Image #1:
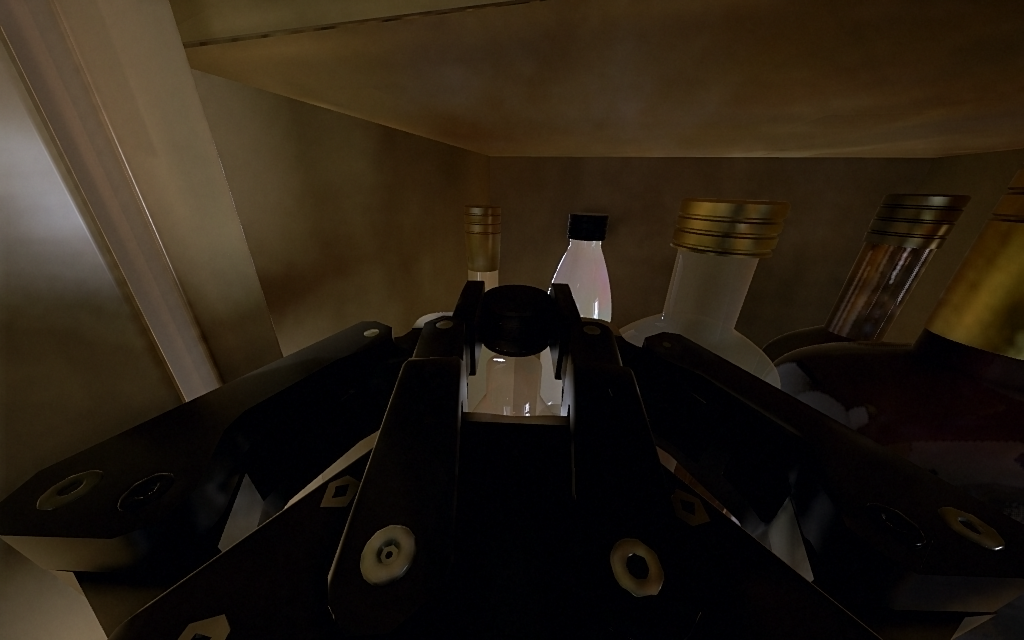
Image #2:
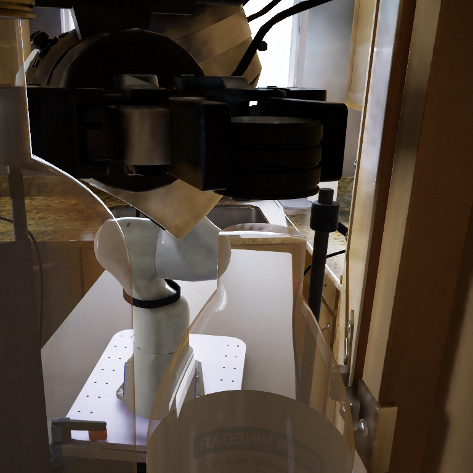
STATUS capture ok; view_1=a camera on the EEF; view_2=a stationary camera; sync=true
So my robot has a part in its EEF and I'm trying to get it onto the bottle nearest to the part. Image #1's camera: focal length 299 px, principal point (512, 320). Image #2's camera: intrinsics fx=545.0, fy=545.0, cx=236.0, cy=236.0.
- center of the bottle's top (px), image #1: (514, 365)
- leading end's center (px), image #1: (515, 337)
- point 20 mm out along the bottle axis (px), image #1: (515, 324)
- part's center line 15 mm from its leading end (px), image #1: (516, 305)
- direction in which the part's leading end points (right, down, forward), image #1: [-0.03, 0.88, 0.47]
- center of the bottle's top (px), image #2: (262, 236)
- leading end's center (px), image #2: (264, 189)
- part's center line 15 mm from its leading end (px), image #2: (266, 134)
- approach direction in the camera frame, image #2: [-0.04, 0.94, 0.33]
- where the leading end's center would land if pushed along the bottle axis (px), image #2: (262, 236)
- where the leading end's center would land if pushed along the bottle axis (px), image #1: (514, 365)
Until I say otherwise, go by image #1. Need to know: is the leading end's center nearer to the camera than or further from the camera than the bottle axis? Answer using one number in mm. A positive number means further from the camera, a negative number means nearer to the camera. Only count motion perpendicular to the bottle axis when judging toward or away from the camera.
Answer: 0.0
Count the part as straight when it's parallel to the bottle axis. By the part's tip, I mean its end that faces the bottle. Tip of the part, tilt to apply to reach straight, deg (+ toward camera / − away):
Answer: 4°
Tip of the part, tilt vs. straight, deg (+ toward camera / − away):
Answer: -4°
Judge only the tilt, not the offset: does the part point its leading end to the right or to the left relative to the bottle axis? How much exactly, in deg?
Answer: 0°
